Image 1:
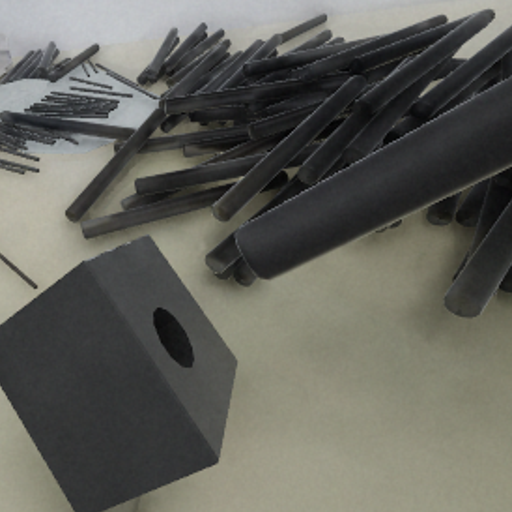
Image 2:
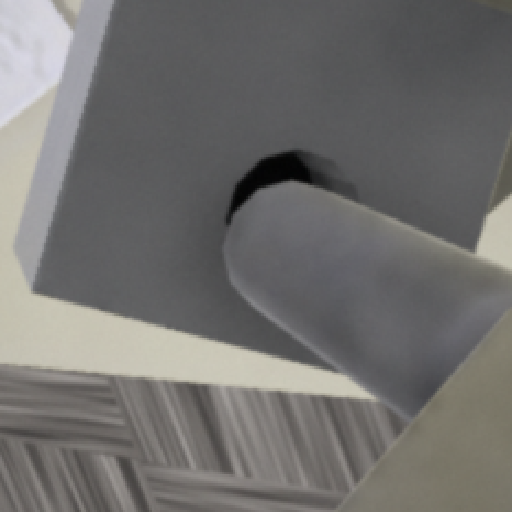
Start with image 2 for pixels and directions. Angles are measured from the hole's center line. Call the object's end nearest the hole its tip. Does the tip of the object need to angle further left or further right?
Further right

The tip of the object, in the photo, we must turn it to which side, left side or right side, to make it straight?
right

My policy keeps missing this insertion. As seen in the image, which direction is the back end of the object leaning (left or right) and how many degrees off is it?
Right, 4 degrees

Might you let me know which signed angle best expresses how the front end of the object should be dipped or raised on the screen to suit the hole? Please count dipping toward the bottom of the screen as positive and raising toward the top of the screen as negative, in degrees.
+2°

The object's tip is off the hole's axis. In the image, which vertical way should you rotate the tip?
Down

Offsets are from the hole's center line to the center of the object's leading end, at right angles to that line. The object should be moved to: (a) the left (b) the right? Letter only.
b

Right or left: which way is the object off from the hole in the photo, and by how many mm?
Left, 5.8 mm

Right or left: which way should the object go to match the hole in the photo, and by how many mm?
Right, 5.8 mm
